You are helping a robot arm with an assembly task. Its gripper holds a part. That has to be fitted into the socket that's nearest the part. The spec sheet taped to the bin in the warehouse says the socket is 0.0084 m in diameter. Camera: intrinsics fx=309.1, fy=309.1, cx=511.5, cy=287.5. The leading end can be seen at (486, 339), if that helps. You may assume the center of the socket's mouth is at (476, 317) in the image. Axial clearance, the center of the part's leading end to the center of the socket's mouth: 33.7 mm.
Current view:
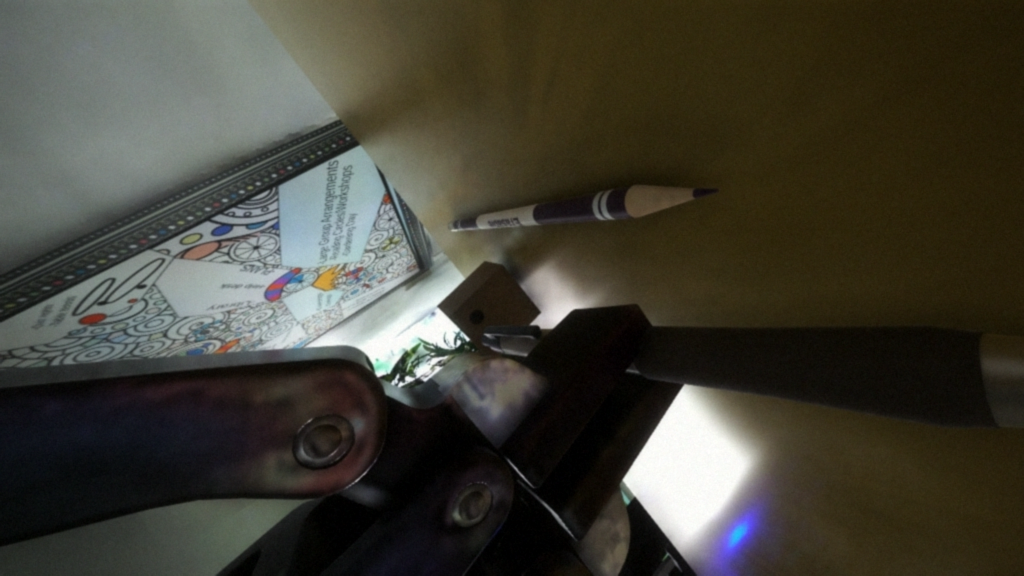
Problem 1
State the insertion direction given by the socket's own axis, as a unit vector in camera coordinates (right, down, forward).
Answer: [-0.42, -0.15, 0.90]
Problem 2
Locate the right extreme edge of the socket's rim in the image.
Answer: (484, 316)
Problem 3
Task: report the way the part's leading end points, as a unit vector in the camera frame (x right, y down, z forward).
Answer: [-0.46, 0.12, 0.88]
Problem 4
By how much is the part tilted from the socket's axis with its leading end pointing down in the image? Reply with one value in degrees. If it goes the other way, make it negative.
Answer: 15
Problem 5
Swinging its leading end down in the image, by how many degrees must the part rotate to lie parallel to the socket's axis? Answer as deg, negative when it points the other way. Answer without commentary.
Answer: -15
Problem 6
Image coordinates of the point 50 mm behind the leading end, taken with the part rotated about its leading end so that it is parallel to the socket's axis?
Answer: (543, 389)
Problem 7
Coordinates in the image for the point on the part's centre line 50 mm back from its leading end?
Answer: (550, 344)
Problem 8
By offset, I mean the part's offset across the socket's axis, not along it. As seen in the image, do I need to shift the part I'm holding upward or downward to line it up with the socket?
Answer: upward
